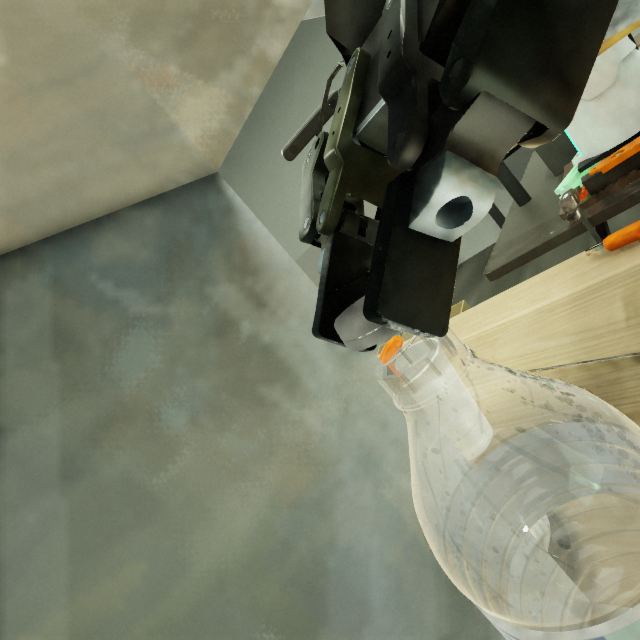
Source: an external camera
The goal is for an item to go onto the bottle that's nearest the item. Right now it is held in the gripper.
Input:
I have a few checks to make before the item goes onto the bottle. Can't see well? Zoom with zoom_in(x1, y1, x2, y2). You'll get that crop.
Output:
zoom_in(320, 270, 480, 430)
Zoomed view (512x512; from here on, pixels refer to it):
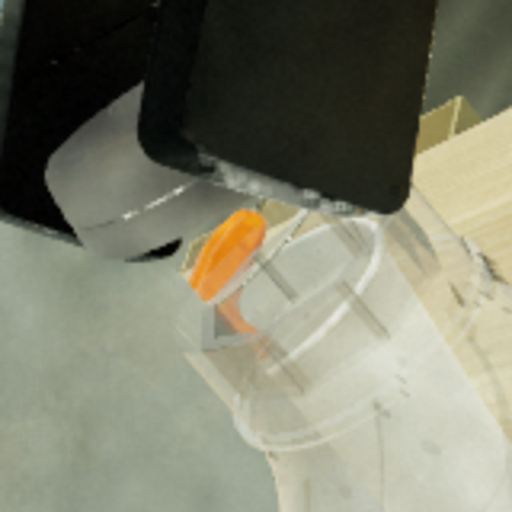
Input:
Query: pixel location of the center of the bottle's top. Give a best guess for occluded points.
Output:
(292, 265)
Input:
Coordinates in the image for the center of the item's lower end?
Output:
(213, 179)
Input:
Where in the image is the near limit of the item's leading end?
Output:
(237, 207)
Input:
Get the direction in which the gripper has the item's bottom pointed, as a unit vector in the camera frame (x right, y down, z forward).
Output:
[0.55, 0.83, 0.12]
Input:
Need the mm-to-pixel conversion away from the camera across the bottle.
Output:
3.8
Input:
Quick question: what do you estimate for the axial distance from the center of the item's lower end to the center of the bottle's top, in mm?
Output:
8
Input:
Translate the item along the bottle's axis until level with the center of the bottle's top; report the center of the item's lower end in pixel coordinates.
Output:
(269, 245)
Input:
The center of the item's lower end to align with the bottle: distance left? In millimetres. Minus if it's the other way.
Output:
0
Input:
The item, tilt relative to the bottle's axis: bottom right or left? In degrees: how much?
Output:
7 degrees left
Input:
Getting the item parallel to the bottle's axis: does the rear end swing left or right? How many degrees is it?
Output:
7 degrees left
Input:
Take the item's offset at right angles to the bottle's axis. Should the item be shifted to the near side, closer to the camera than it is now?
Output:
Yes
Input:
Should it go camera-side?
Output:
Yes.
